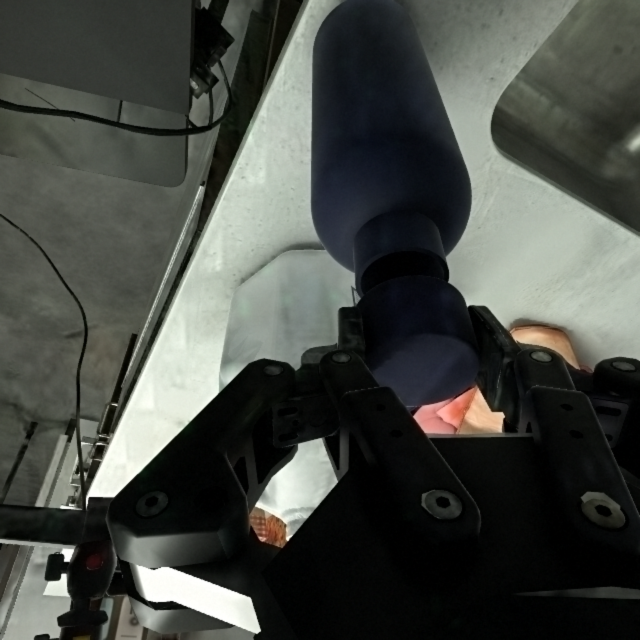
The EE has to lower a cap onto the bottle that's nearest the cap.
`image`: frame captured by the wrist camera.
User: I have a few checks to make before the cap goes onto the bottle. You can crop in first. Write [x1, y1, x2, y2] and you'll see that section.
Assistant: [290, 190, 530, 430]
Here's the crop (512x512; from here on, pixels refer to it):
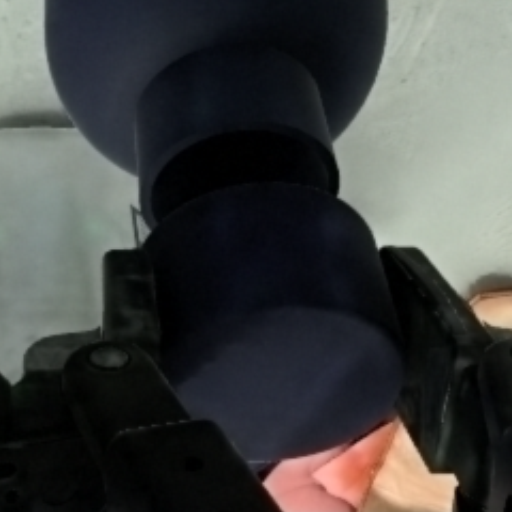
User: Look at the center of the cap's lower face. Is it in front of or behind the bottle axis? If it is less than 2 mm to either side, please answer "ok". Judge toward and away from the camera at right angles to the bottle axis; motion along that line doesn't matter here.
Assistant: Behind
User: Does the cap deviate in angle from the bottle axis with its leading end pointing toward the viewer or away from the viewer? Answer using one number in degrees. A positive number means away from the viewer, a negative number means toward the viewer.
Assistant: 3.9
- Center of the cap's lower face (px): (253, 268)
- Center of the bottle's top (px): (238, 195)
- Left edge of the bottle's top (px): (140, 212)
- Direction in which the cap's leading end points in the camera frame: [0.01, -0.74, 0.68]
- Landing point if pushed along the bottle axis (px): (243, 209)
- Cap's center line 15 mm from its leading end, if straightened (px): (264, 337)
